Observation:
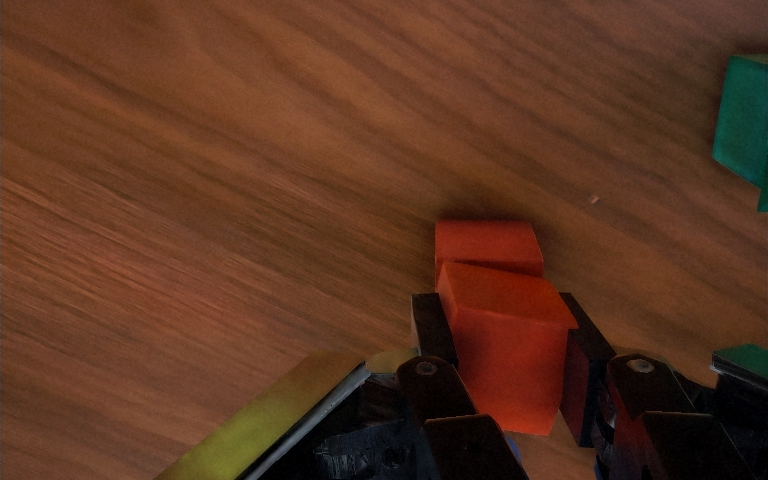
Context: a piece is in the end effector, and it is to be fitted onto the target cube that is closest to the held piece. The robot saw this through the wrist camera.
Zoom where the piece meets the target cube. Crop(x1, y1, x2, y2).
crop(380, 230, 600, 450)
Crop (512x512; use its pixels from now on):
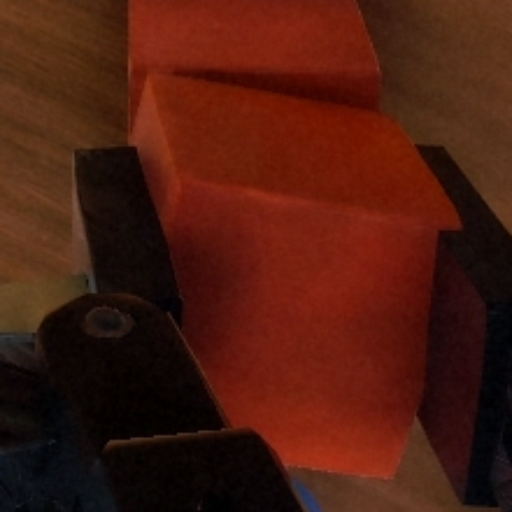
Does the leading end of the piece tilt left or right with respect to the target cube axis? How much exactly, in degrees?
left, 7 degrees
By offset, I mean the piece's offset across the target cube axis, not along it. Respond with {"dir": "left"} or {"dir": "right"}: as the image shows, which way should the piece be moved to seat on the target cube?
{"dir": "right"}
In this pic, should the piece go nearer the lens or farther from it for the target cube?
Nearer
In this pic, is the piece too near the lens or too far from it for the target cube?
Too far
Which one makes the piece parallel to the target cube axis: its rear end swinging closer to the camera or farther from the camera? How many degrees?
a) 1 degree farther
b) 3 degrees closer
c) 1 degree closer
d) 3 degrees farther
d
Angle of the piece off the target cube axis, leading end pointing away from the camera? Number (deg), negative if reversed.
3
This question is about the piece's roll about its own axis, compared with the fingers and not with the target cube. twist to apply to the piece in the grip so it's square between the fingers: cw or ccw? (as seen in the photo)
ccw
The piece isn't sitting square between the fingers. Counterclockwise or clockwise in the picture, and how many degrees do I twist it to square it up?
Counterclockwise, 11°
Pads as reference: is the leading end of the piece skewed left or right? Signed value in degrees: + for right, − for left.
0
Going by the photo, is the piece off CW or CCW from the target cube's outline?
It's off 12° CW.
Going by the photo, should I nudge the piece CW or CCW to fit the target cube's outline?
Nudge it 12° CCW.
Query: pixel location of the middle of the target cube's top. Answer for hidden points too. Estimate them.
[250, 184]
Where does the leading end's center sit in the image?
[240, 203]
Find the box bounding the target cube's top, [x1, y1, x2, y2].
[126, 67, 383, 295]
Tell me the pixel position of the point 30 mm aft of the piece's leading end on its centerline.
[292, 333]
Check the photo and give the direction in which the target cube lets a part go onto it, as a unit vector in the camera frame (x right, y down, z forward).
[0.08, -0.38, 0.92]
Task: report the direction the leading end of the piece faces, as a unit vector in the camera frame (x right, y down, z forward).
[-0.02, -0.31, 0.95]
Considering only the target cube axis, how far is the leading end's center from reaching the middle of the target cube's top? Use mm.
2.8 mm
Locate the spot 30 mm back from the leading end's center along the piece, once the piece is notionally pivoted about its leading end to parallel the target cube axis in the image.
[259, 352]
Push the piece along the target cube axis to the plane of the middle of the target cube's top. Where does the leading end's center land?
[239, 191]
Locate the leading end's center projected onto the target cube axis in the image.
[252, 195]
